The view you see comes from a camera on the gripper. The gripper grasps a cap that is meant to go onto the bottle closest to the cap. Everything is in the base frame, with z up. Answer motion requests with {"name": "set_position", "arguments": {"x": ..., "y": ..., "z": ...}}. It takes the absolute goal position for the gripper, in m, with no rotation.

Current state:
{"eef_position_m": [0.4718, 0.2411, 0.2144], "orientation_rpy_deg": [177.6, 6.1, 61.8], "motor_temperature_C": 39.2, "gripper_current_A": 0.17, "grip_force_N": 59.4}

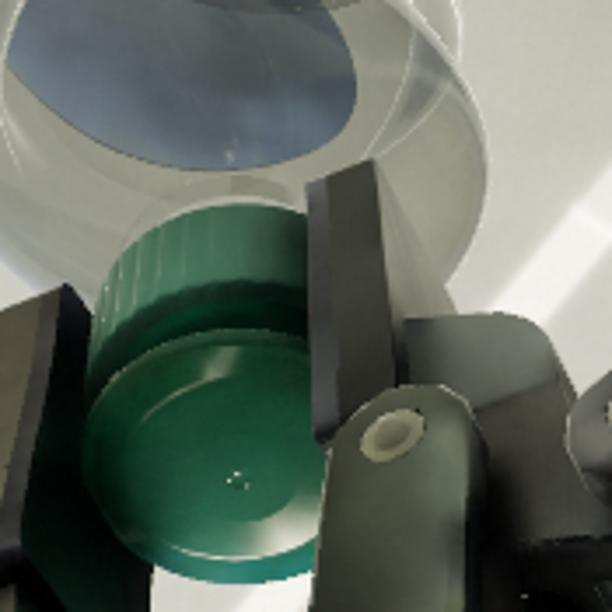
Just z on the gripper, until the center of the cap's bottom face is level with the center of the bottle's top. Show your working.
Now at [0.4718, 0.2411, 0.2144]
Move by [0.0000, 0.0000, -0.0143]
x: 0.4718 + 0.0000 = 0.4718
y: 0.2411 + 0.0000 = 0.2411
z: 0.2144 - 0.0143 = 0.2001
Final answer: {"name": "set_position", "arguments": {"x": 0.4718, "y": 0.2411, "z": 0.2001}}

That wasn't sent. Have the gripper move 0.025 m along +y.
{"name": "set_position", "arguments": {"x": 0.4718, "y": 0.2661, "z": 0.2144}}
